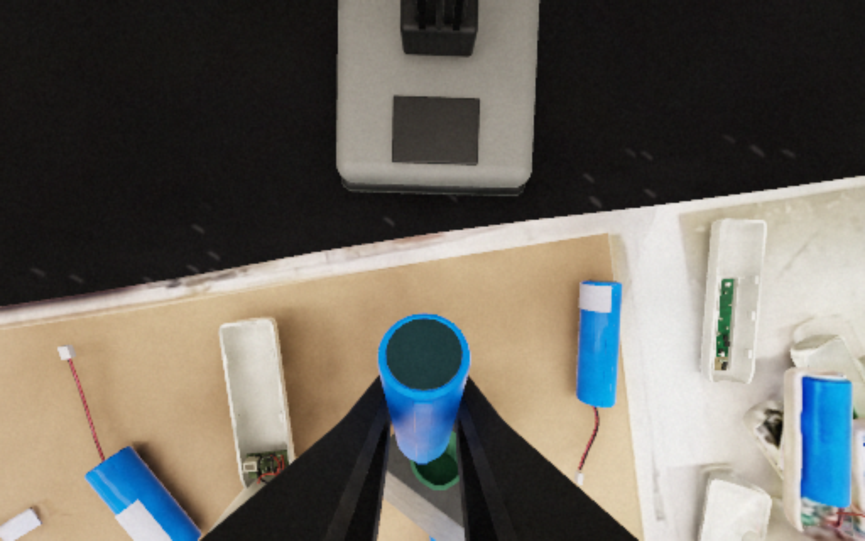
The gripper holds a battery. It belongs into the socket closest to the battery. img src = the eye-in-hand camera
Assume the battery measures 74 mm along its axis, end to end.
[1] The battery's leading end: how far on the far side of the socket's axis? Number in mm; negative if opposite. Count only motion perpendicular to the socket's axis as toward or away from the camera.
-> -2.8

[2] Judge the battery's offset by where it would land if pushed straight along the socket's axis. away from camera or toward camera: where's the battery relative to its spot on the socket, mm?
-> toward camera, 2.8 mm

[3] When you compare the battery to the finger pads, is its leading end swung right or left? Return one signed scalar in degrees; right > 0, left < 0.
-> 0.0

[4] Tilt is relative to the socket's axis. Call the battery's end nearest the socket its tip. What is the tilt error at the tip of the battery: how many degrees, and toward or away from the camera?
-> 13.3° away from the camera

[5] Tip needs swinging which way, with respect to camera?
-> Toward the camera.
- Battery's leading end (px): (423, 432)
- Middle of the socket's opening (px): (438, 456)
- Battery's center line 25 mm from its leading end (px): (423, 415)
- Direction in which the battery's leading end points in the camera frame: [-0.03, 0.64, 0.76]
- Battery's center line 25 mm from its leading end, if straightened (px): (423, 398)
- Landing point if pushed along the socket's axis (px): (422, 461)
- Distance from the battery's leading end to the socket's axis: 8.0 mm
